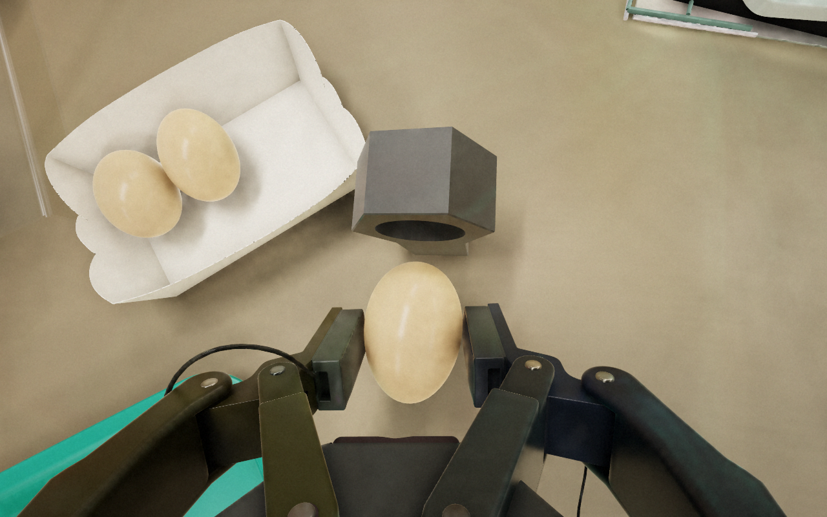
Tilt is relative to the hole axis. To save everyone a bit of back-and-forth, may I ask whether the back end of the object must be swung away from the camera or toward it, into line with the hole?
Away

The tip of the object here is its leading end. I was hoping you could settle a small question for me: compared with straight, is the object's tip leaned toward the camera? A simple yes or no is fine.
No

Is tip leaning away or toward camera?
away
